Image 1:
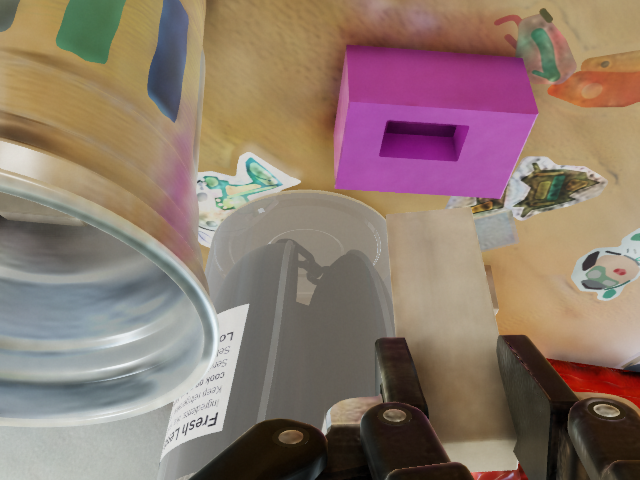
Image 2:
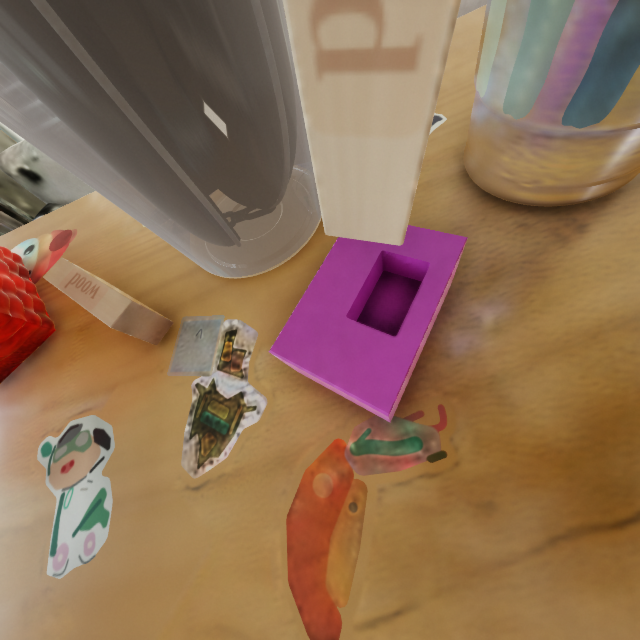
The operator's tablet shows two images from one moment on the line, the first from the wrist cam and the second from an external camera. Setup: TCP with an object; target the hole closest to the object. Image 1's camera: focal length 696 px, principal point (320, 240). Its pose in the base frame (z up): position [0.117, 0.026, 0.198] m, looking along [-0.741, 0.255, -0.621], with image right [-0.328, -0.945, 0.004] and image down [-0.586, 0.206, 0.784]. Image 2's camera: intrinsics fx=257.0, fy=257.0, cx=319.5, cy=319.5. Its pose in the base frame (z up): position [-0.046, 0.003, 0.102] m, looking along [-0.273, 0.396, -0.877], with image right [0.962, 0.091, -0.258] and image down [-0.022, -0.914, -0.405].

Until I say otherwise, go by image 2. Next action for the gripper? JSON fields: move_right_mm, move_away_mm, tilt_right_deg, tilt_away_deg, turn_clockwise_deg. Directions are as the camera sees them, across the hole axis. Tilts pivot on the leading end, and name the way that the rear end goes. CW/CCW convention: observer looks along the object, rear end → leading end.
{"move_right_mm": 1.2, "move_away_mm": -2.2, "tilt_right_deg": -7, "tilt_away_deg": 2, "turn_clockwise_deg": 13}
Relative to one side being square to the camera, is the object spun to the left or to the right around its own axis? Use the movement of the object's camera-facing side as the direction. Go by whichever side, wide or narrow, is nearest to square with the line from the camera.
left
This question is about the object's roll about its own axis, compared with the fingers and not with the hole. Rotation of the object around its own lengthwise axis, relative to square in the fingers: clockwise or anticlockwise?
anticlockwise
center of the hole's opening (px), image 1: (423, 141)
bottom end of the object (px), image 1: (428, 227)
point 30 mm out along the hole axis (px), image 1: (432, 209)
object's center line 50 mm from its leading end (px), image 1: (448, 363)
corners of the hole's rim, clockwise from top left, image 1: (386, 120), (469, 125), (457, 161), (378, 156)
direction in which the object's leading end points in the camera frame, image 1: [0.01, -0.70, 0.71]
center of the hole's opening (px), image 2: (388, 290)
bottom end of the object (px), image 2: (376, 191)
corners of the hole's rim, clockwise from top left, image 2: (381, 250), (431, 262), (395, 337), (345, 317)
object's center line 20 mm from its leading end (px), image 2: (385, 60)
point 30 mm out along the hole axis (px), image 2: (384, 218)
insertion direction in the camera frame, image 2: [0.26, 0.41, 0.88]
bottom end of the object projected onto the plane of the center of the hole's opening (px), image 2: (383, 284)
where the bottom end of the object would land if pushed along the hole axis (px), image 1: (417, 145)
